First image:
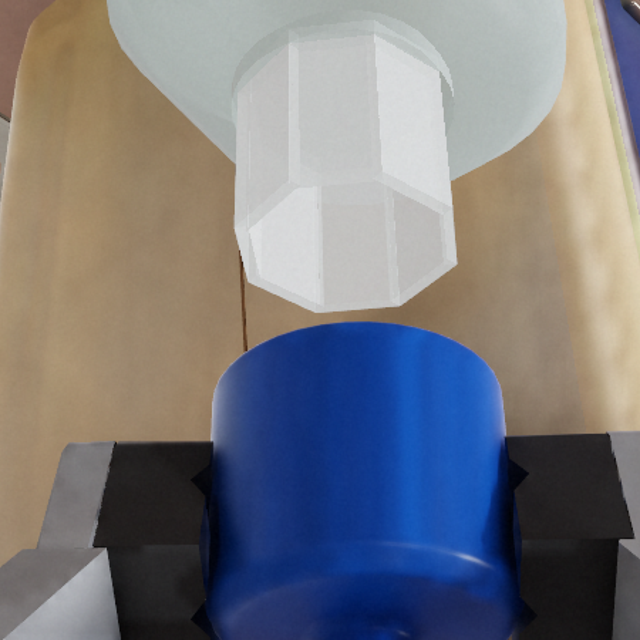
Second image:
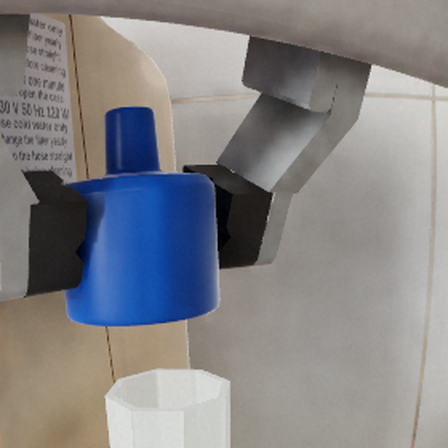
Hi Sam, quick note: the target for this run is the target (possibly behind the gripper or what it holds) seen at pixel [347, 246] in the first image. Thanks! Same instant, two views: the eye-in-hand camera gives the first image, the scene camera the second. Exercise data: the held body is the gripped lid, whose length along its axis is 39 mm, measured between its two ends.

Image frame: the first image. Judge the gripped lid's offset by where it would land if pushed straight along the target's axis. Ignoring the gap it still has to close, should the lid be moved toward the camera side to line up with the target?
Yes
